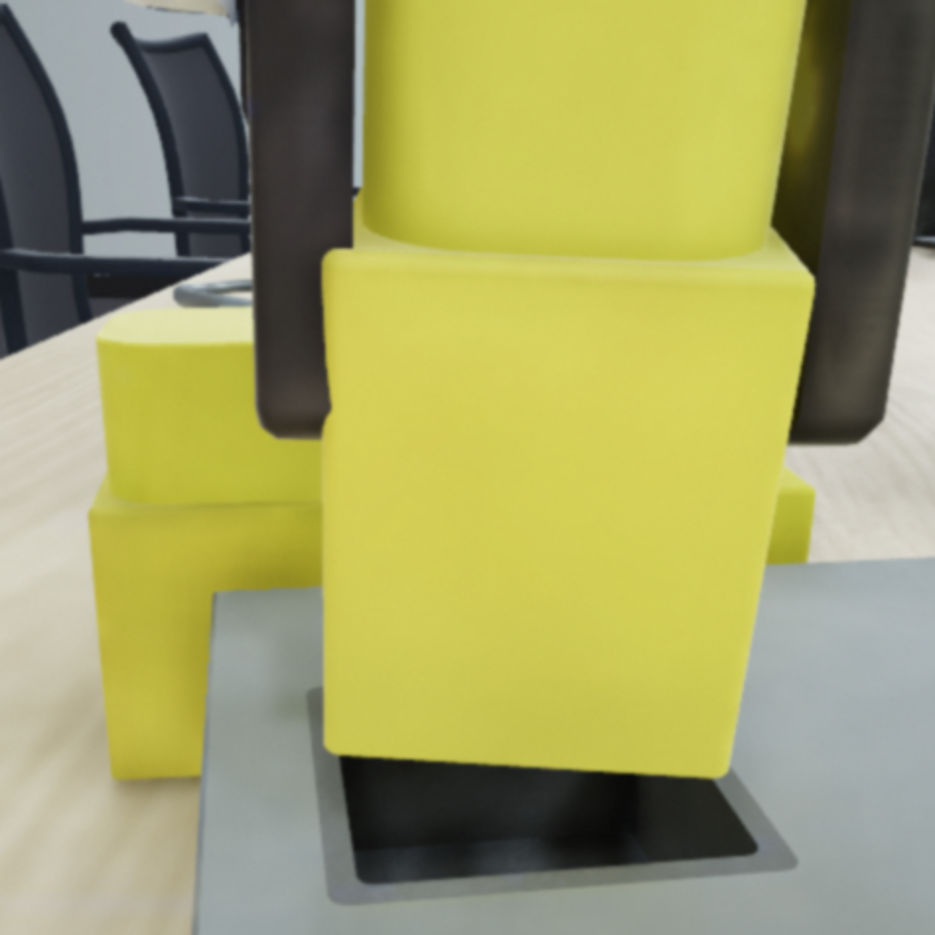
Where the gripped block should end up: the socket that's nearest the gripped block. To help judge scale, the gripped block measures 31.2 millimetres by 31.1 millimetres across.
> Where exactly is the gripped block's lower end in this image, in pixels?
[522, 659]
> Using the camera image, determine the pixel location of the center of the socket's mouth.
[521, 766]
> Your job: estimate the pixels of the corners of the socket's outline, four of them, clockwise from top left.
[330, 696], [642, 677], [764, 854], [357, 886]
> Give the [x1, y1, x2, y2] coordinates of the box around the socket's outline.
[330, 677, 764, 886]
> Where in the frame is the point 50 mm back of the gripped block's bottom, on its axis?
[572, 39]
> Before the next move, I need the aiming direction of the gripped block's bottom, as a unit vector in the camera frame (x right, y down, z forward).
[-0.03, 0.88, 0.47]
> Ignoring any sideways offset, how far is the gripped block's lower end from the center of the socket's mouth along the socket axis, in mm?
10 mm
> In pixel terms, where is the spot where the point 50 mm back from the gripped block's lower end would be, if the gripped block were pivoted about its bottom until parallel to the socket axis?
[542, 36]
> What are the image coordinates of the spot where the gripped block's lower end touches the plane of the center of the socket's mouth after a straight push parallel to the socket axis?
[519, 763]
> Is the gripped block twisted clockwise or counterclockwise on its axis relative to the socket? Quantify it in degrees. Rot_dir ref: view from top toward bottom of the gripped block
Clockwise, 11°
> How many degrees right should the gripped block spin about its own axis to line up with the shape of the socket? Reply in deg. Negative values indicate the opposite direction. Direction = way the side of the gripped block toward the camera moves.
11
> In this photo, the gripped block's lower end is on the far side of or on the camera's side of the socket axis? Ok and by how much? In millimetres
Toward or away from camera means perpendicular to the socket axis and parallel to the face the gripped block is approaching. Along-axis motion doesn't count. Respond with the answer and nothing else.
Far side, 1 mm
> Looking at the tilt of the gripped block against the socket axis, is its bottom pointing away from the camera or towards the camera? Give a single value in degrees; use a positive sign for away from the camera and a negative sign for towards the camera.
7
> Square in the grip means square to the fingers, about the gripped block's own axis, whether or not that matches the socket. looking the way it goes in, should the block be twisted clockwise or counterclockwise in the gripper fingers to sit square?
counterclockwise
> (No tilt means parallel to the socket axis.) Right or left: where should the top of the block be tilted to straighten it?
left
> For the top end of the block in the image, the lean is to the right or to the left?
right
